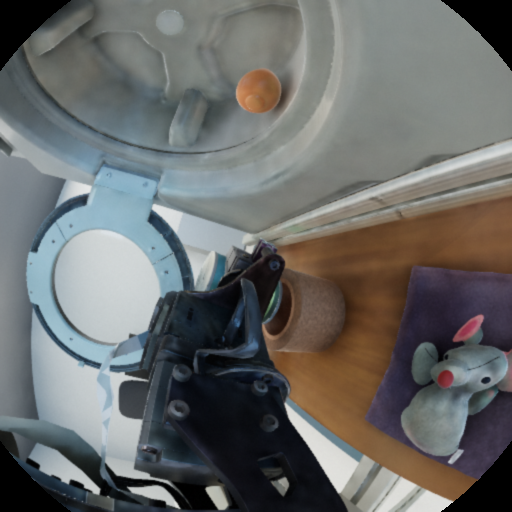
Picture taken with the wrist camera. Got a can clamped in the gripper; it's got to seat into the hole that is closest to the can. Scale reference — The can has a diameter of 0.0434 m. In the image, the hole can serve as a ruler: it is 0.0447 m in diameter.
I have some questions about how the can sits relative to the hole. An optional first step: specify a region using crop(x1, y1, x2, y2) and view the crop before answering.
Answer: crop(160, 220, 310, 370)
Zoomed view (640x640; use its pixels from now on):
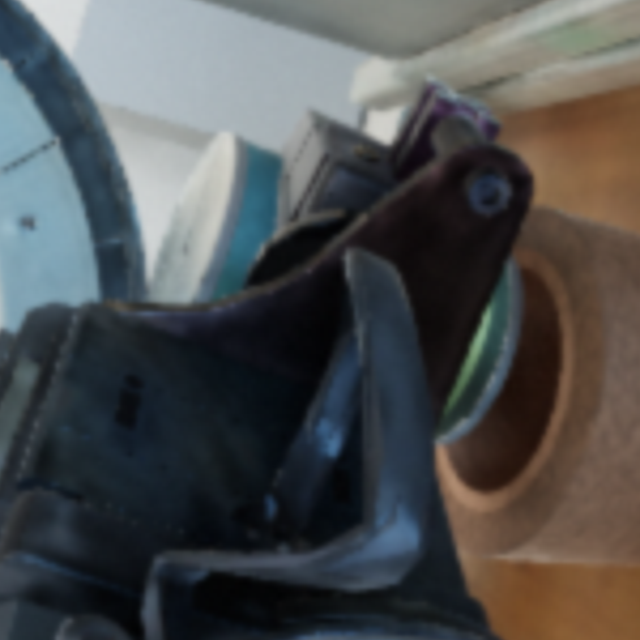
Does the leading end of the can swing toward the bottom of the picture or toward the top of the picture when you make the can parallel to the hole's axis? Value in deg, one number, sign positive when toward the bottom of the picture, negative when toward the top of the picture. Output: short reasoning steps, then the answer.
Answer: Leading end at (456, 340)
50 mm back along its center line: (222, 260)
If it were straight, that would be at (212, 285)
The difference has a component of 26.5 px toward the top of the picture
At about 5.58 px/mm, that's 26.5 / 5.58 = 4.7 mm
Its tail end leans asin(4.7 / 50) = 5° that way, so its leading end points toward the bottom of the picture
So: -5
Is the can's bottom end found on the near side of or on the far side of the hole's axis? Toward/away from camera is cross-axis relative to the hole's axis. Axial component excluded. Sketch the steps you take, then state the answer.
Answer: Leading end at (456, 340), hole at (495, 378)
Gap along the axis ≈ 6.0 mm
Pushed straight in, it lands at (483, 345)
Its miss has a component of 18.9 px to the far side
Scale that way ≈ 2.46 px/mm
Offset = 18.9 / 2.46 = 7.7 mm
So: far side
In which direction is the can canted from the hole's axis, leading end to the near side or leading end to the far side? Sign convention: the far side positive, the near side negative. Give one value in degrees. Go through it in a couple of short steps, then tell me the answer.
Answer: If it were straight, the can would be seen about 63° from end-on
It's seen about 60° from end-on
Its tail end leans 63 - 60 = 3° to the near side, so its leading end points to the far side
So: 3
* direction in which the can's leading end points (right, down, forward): [0.85, 0.36, 0.39]
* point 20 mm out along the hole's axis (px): (402, 360)
